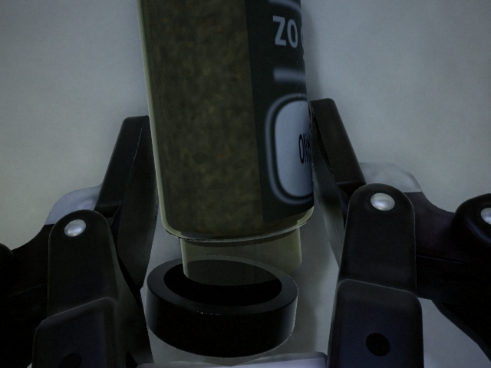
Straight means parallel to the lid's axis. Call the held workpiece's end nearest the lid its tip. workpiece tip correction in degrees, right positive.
-11
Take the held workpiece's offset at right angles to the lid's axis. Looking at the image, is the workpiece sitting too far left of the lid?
No
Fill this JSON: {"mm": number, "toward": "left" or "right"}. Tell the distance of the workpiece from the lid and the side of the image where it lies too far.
{"mm": 5.2, "toward": "right"}
